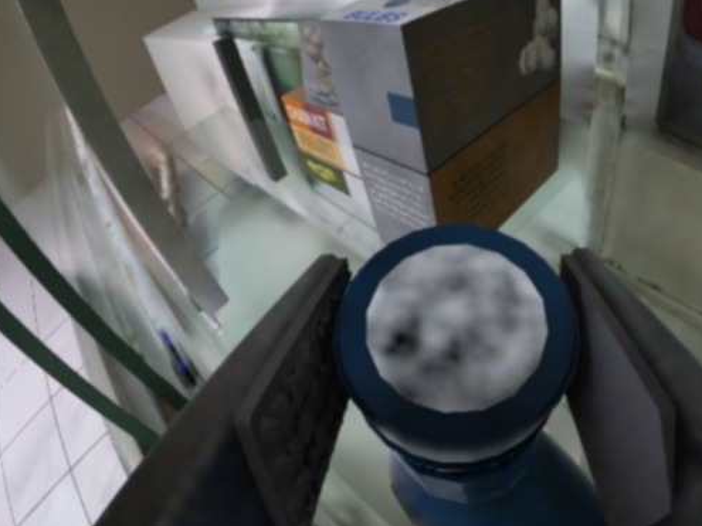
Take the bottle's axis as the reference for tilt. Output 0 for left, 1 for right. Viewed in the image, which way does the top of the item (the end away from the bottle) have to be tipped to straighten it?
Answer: 0
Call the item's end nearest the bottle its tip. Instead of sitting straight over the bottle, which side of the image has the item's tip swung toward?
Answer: Left
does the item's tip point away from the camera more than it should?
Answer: yes
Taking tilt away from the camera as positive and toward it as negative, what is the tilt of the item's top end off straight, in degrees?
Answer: -14°
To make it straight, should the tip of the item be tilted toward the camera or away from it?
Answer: The tip should be tilted 14° toward the camera.
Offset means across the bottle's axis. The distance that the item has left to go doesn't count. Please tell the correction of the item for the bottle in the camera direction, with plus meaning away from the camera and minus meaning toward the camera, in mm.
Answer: -3.2 mm
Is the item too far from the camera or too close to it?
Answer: Too far from the camera, by 3.2 mm.
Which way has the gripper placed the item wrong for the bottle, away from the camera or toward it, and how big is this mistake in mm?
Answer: Away from the camera, 3.2 mm.
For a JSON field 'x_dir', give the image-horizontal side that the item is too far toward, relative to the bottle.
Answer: right
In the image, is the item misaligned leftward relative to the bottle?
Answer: No
